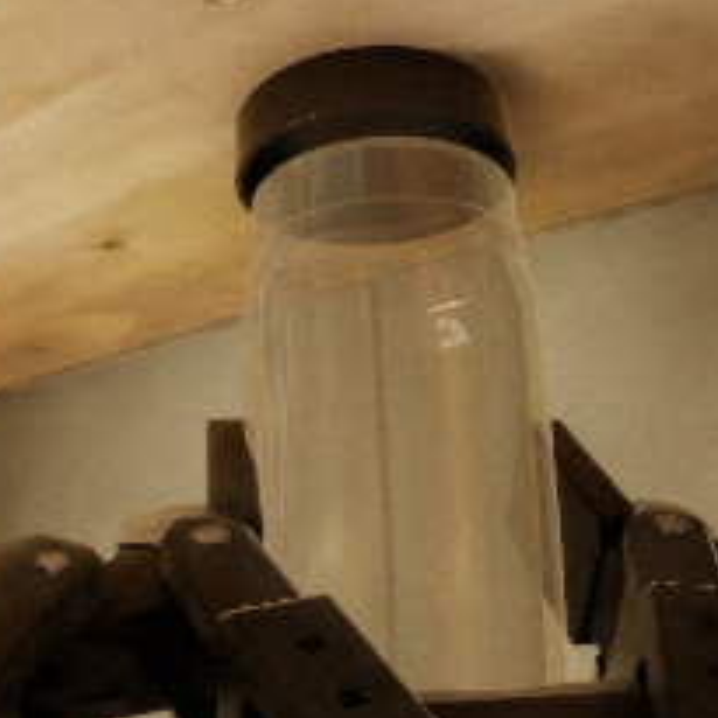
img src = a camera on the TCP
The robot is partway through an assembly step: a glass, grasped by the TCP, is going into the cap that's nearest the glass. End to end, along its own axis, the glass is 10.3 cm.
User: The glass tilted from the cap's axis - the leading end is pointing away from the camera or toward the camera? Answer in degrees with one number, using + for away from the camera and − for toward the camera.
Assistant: 0

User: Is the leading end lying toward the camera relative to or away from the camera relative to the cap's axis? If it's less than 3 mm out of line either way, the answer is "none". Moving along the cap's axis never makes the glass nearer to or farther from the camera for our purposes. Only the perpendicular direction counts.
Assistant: Toward

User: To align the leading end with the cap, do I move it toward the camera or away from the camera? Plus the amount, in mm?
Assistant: Away, 6.1 mm

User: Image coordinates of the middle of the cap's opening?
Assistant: (376, 184)

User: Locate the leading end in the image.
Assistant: (382, 205)

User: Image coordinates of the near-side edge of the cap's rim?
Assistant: (369, 109)

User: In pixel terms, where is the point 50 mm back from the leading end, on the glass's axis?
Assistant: (400, 495)

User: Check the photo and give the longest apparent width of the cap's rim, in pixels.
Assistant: 268 px

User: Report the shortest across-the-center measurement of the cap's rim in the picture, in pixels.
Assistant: 133 px

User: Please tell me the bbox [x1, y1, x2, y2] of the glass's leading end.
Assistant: [251, 135, 512, 260]

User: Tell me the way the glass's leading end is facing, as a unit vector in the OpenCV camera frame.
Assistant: [-0.01, -0.96, 0.30]

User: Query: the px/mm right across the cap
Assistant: 5.6

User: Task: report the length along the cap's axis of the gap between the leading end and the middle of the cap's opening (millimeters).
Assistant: 7.7 mm

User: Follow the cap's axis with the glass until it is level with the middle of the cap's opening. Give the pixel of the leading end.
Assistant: (379, 166)
